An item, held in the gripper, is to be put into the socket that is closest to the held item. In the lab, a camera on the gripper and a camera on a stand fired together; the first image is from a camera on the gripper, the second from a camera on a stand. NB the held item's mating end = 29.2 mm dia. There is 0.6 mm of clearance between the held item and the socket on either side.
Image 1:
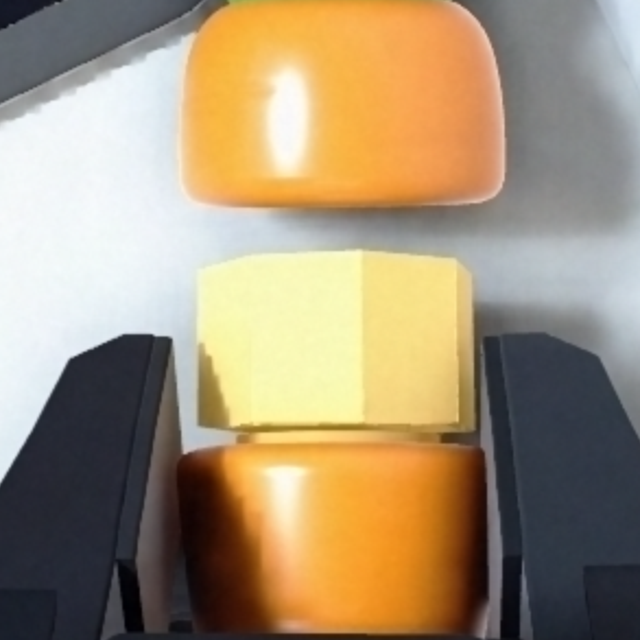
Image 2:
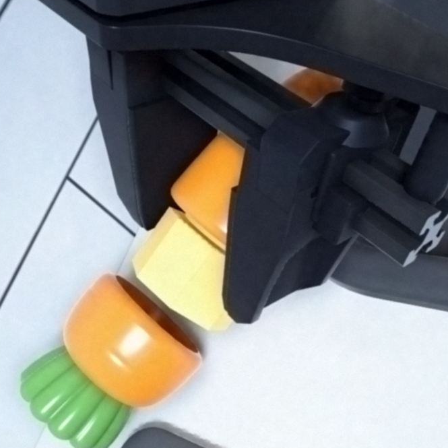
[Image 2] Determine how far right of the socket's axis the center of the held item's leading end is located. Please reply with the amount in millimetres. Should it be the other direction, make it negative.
0.6
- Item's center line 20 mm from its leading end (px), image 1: x=337, y=448
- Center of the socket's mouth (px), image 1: x=341, y=203

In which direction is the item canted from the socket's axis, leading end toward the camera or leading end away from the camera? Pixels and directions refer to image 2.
Away

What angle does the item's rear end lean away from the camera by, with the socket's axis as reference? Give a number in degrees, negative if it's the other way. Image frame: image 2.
-10
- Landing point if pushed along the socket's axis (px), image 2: x=159, y=316
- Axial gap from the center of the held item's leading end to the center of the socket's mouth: 7.8 mm

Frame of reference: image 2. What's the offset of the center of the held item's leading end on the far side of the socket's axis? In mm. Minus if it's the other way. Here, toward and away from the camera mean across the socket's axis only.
-0.4
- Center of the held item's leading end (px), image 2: x=178, y=295
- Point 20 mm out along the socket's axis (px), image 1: x=344, y=378

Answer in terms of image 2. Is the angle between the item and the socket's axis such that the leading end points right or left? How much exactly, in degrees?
7° right

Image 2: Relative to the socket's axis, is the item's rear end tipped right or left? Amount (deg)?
7° left
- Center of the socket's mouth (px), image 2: x=157, y=314
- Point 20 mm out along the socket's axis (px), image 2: x=208, y=261
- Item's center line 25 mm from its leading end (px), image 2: x=235, y=221
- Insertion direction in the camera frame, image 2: [-0.69, 0.72, 0.06]
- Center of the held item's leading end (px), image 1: x=336, y=271
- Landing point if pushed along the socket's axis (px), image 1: x=335, y=203

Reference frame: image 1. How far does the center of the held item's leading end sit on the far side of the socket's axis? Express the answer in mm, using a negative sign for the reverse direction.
0.0

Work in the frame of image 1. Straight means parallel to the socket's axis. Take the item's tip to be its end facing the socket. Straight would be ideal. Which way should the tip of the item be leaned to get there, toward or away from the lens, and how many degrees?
Toward the lens, 12°
